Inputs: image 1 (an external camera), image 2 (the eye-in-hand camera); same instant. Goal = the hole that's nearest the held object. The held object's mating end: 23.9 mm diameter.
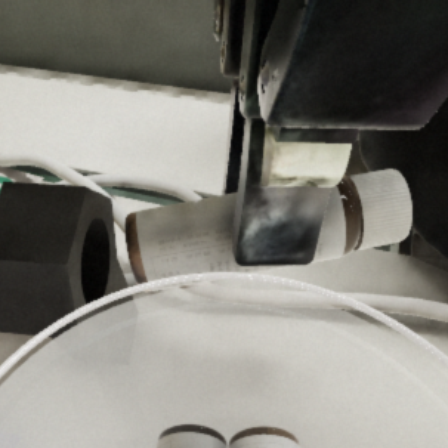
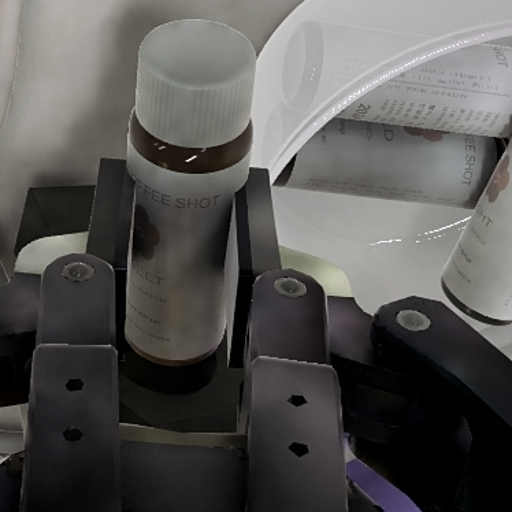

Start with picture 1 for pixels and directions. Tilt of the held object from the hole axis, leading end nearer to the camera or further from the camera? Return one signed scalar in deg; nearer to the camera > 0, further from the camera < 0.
+4
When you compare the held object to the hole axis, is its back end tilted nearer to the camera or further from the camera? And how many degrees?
4 deg further
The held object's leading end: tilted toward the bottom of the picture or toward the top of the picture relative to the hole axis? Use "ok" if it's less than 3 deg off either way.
Down
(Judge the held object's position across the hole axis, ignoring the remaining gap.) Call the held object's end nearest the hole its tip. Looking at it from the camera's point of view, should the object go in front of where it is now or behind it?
behind
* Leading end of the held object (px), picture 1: [133, 253]
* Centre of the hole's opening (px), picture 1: [96, 263]
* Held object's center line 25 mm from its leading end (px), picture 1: [216, 238]
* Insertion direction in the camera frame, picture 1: [-0.99, -0.08, 0.11]
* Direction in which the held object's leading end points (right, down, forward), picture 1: [-0.98, 0.18, 0.05]
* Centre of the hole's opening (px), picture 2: [161, 350]
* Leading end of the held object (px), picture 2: [172, 327]
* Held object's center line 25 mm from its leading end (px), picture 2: [179, 253]
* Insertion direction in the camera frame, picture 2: [-0.25, 0.80, 0.55]
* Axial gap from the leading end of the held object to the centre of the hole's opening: 11.6 mm
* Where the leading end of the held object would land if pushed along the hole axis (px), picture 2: [159, 363]
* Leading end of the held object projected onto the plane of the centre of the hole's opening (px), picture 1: [95, 250]
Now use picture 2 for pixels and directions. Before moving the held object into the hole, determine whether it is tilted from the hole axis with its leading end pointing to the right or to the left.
Right
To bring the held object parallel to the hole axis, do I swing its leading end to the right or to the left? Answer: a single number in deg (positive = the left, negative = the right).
+9
